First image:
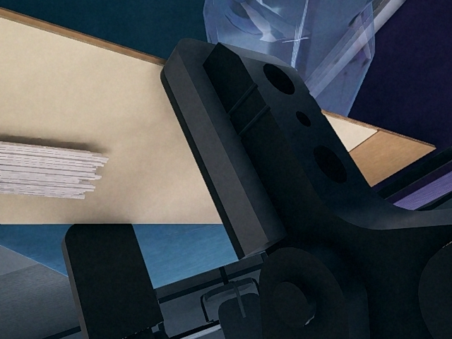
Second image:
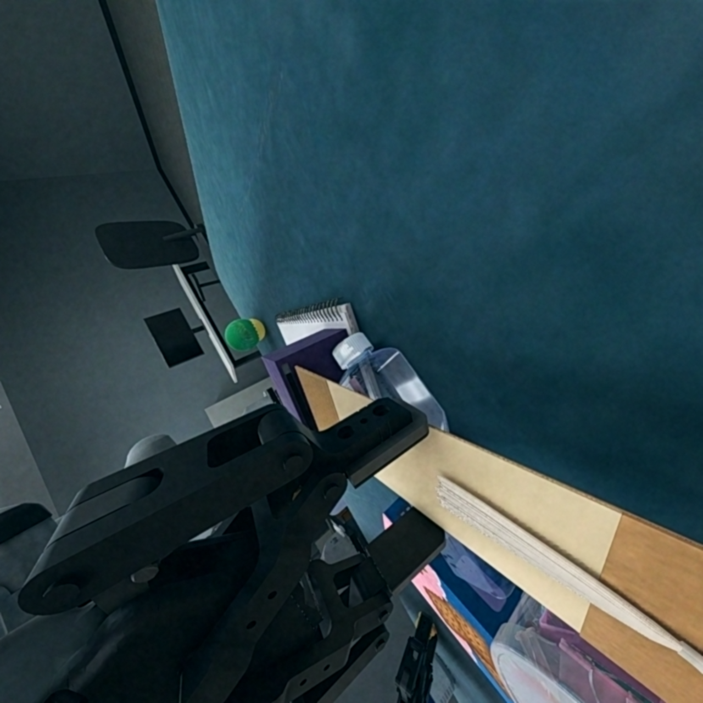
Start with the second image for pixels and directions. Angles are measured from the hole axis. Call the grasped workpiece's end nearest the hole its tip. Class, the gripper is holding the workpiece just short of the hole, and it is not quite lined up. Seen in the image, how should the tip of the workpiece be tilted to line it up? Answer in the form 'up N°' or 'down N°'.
down 7°

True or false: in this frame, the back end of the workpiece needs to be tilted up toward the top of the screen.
True

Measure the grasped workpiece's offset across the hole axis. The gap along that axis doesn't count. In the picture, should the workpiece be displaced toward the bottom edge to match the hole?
Yes

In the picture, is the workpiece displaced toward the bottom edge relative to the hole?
No

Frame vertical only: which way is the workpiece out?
Toward the top

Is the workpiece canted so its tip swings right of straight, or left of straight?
Left

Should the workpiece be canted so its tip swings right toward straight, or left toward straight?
Right

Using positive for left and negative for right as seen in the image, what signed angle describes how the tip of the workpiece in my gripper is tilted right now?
8°
